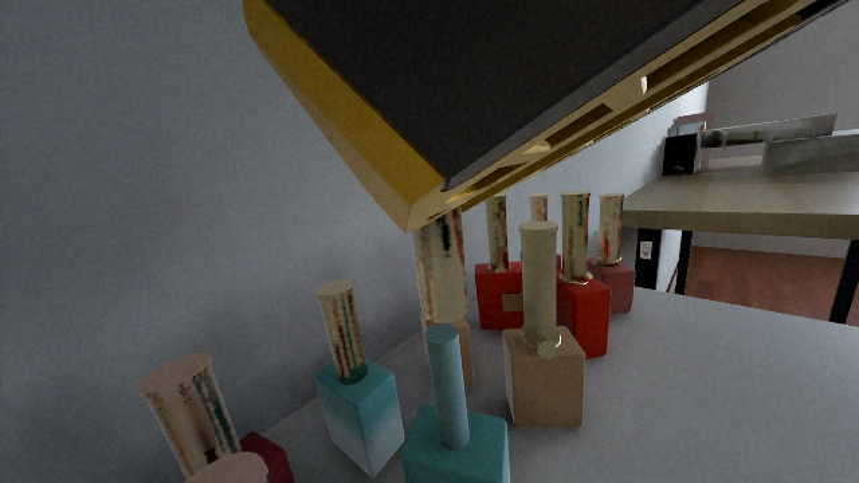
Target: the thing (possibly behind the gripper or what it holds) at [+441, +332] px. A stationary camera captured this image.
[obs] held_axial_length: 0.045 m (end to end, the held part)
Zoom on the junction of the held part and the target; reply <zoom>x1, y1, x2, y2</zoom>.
<zoom>350, 220, 560, 430</zoom>
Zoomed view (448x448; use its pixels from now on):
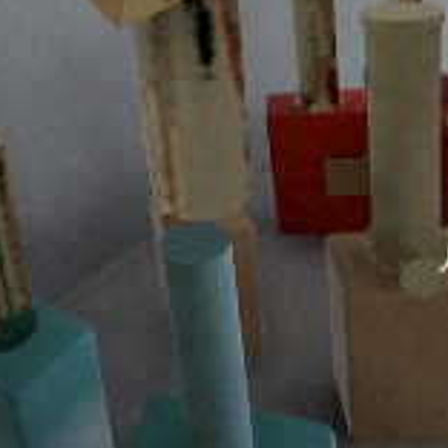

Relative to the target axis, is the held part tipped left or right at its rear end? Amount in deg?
right, 1°

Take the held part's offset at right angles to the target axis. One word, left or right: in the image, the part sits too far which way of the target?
right

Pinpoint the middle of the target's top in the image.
(194, 241)

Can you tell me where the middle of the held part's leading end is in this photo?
(202, 192)

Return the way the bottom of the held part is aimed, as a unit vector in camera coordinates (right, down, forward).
[0.11, 0.95, 0.28]

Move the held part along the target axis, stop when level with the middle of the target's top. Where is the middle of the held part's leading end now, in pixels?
(208, 240)

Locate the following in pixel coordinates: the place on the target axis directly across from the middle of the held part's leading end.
(188, 193)
